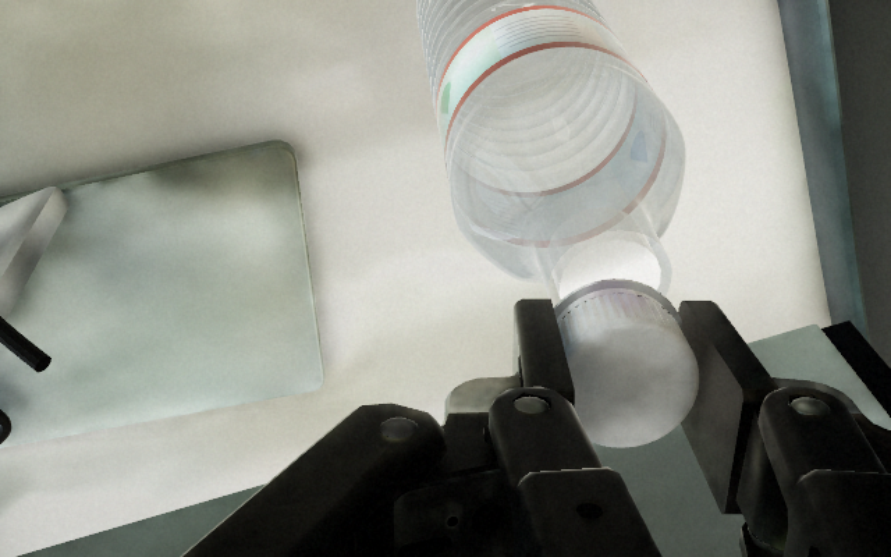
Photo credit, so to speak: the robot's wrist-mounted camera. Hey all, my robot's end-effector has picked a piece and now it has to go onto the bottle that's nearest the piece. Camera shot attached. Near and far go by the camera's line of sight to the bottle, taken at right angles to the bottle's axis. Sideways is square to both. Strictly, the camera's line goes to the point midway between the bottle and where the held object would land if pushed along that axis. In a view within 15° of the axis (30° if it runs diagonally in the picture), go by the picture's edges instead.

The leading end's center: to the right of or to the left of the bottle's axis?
Left
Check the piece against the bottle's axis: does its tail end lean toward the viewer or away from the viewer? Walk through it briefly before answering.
If it were straight, the piece would be seen about 42° from end-on
It's seen about 28° from end-on
Its tail end leans 42 - 28 = 14° toward the viewer, so its leading end points away from the viewer
Answer: Toward
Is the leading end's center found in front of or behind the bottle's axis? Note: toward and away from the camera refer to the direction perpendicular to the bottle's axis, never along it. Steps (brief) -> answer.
Leading end at [610, 344], bottle at [610, 283]
Gap along the axis ≈ 25.2 mm
Pushed straight on, it lands at [581, 269]
Its miss has a component of 23.6 px toward the viewer
Scale that way ≈ 3.72 px/mm
Offset = 23.6 / 3.72 = 6.3 mm
Answer: In front
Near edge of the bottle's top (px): [594, 244]
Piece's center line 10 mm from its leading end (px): [620, 370]
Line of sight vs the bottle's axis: 39°
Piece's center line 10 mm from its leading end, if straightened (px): [624, 380]
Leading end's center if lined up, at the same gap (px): [641, 359]
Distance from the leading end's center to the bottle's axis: 7.7 mm
